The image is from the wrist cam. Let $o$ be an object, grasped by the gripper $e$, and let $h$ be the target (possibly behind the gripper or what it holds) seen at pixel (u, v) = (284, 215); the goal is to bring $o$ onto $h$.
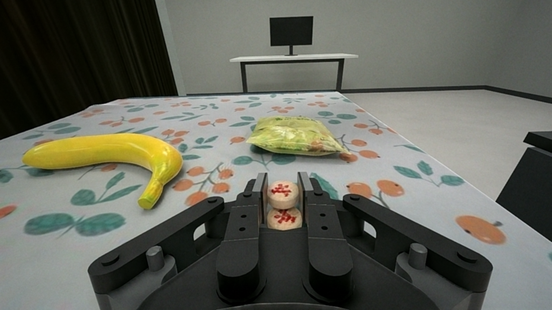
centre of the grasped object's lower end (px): (283, 199)
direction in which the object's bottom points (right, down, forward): [0.04, 0.89, 0.46]
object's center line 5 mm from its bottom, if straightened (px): (283, 193)
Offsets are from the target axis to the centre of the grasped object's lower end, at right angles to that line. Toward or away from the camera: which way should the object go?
Toward the camera
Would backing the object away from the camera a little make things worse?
Yes
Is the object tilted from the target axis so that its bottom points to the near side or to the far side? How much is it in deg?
near side, 1°
